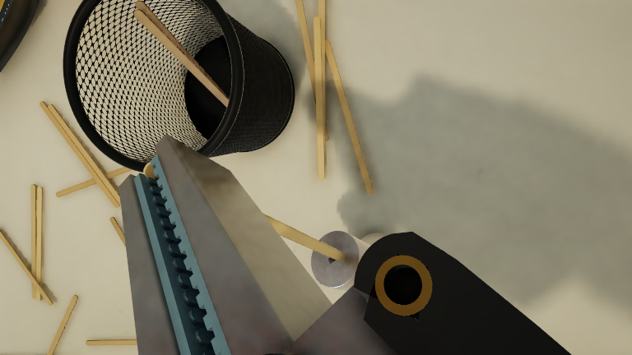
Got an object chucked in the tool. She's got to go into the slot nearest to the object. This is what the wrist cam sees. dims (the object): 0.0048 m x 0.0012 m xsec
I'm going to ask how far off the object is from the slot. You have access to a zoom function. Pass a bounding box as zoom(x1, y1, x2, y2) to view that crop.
zoom(290, 210, 390, 310)
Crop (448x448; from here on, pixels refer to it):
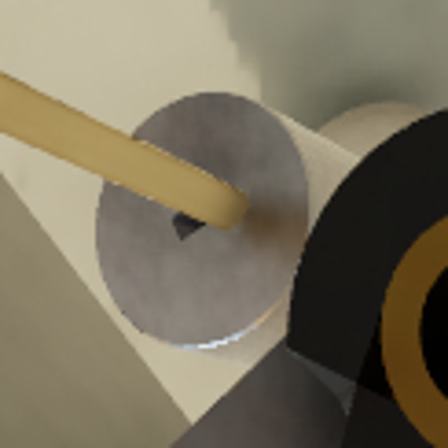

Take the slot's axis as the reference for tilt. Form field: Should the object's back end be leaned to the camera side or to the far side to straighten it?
The back end should be leaned 2° to the far side.

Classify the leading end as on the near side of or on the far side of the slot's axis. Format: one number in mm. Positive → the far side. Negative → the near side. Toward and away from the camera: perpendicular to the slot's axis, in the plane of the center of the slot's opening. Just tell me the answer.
-5.8

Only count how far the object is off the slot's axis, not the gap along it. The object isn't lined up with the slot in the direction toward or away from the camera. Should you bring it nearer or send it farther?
Farther

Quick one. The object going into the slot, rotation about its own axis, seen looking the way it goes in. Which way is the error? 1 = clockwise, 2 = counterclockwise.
2

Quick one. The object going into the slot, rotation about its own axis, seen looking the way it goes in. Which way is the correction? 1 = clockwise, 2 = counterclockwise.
1

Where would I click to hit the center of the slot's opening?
(197, 214)

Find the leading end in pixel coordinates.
(239, 213)

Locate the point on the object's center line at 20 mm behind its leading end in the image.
(151, 172)

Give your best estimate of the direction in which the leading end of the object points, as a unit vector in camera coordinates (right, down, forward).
[0.52, 0.39, 0.76]

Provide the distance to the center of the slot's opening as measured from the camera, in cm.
17.8 cm

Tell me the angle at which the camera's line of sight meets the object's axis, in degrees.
30

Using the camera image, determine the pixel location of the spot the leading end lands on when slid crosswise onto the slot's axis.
(194, 213)

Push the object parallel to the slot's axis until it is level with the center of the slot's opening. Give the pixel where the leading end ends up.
(243, 215)
